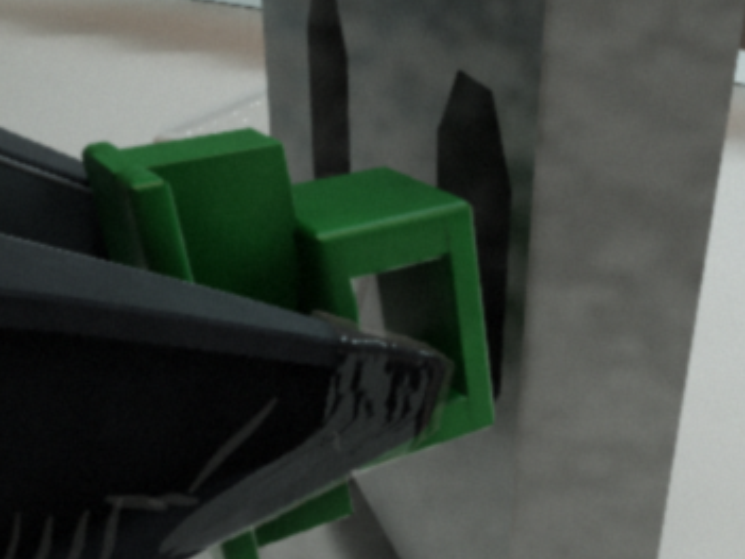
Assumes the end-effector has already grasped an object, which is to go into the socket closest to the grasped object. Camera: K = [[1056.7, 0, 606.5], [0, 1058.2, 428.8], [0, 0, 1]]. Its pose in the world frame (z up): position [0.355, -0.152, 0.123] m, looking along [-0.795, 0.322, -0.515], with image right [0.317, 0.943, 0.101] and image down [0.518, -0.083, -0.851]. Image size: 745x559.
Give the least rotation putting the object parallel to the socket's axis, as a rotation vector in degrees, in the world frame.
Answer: [-5, -1, -6]
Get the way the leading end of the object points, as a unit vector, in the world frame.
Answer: [-0.28, 0.96, 0.09]
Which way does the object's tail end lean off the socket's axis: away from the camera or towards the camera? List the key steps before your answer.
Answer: If it were straight, the object would be seen about 70° from end-on
It's seen about 67° from end-on
Its tail end leans 70 - 67 = 3° towards the camera, so its leading end points away from the camera
Answer: towards
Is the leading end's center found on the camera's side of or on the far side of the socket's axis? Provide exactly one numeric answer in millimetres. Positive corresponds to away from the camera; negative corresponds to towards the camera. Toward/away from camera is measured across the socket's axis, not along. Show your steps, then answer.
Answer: Leading end at [444, 294], socket at [468, 260]
Gap along the axis ≈ 6.3 mm
Pushed straight in, it lands at [493, 288]
Its miss has a component of 20.9 px towards the camera
Scale that way ≈ 2.93 px/mm
Offset = 20.9 / 2.93 = 7.1 mm
Answer: -7.1
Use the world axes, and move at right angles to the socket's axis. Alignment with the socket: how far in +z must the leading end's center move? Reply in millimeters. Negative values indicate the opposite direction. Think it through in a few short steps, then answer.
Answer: Move down in the image ≈ -3.8 mm, along [0.42, 0.07, -0.91]
Move away from the camera ≈ 7.1 mm, along [-0.89, -0.16, -0.43]
z: -3.8 × -0.91 + 7.1 × -0.43 = 0.4 mm
Answer: +0.4
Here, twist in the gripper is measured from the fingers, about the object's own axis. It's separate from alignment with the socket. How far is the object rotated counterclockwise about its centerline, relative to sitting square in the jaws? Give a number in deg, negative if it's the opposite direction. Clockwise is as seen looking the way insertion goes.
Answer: +8
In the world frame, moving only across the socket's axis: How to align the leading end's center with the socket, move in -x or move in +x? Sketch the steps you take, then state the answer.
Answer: Move down in the image ≈ -3.8 mm, along [0.42, 0.07, -0.91]
Move away from the camera ≈ 7.1 mm, along [-0.89, -0.16, -0.43]
x: -3.8 × 0.42 + 7.1 × -0.89 = -7.9 mm
Answer: -x
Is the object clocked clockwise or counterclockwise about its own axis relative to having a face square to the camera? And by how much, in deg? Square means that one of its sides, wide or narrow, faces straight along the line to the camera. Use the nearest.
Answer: clockwise, 22°
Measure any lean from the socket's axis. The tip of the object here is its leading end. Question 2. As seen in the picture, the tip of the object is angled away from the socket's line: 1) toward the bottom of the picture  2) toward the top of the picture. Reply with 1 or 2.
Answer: 2
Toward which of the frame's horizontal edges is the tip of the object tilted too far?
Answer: Toward the top edge
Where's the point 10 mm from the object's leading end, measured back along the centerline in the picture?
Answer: [367, 314]
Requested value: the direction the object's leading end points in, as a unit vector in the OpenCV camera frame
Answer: [0.82, -0.30, 0.49]
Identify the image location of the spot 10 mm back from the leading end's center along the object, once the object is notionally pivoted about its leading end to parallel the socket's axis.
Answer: [363, 304]
